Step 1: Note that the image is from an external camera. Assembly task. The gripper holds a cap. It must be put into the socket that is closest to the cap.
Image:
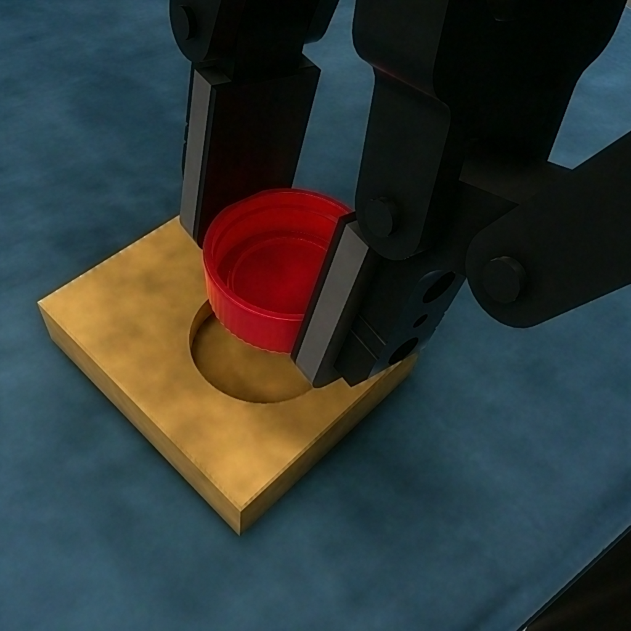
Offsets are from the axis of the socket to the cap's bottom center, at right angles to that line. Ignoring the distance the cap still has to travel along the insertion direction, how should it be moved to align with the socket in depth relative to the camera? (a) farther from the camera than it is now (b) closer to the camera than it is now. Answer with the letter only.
a
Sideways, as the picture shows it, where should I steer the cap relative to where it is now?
Further left
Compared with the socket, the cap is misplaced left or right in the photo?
Right
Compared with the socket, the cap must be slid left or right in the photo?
Left
